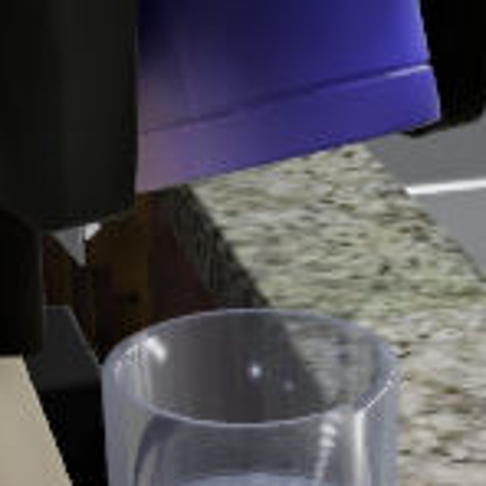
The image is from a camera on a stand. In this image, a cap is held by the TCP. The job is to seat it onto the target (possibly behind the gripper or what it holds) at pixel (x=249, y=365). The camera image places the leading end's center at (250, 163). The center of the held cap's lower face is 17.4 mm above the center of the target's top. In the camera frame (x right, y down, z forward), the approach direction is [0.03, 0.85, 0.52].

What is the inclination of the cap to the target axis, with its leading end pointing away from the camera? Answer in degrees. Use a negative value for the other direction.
-17
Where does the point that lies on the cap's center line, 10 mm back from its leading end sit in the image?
(223, 36)
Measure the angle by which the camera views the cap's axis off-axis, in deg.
89°
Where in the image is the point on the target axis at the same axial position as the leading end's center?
(247, 165)
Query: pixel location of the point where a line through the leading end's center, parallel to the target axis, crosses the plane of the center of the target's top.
(252, 364)
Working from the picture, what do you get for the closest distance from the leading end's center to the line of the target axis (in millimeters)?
0.4 mm
